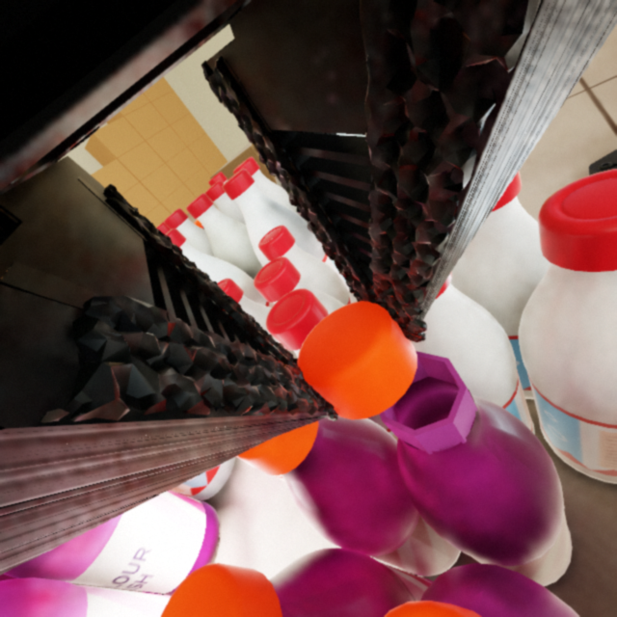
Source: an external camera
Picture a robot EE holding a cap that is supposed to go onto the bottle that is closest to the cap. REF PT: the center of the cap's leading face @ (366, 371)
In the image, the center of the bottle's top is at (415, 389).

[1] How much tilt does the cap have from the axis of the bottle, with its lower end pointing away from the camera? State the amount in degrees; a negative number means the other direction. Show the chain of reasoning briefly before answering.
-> If it were straight, the cap would be seen about 41° from end-on
It's seen about 49° from end-on
Its top leans 49 - 41 = 8° farther from the camera, so its lower end points closer to the camera
Final answer: -8
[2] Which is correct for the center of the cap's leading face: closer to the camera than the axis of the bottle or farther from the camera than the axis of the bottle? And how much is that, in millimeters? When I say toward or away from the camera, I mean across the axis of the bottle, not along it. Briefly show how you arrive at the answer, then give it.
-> Lower end at (366, 371), bottle at (415, 389)
Gap along the axis ≈ 6.2 mm
Pushed straight on, it lands at (375, 381)
Its miss has a component of 29.4 px farther from the camera
Scale that way ≈ 3.05 px/mm
Offset = 29.4 / 3.05 = 9.6 mm
Final answer: Farther, 9.6 mm
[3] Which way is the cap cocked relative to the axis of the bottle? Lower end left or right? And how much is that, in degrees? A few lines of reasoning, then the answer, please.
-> Lower end at (366, 371)
10 mm back along its center line: (348, 349)
If it were straight, that would be at (350, 352)
The difference has a component of 0.4 px left
At about 3.64 px/mm, that's 0.4 / 3.64 = 0.1 mm
Its top leans asin(0.1 / 10) = 1° that way, so its lower end points right
Final answer: Right, 1°
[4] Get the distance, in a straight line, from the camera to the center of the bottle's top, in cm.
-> 8.4 cm
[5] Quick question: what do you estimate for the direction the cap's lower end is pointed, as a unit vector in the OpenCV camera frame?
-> [0.59, 0.69, 0.41]
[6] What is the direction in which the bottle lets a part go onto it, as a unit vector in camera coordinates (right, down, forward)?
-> [0.55, 0.64, 0.53]
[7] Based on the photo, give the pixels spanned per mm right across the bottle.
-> 3.7
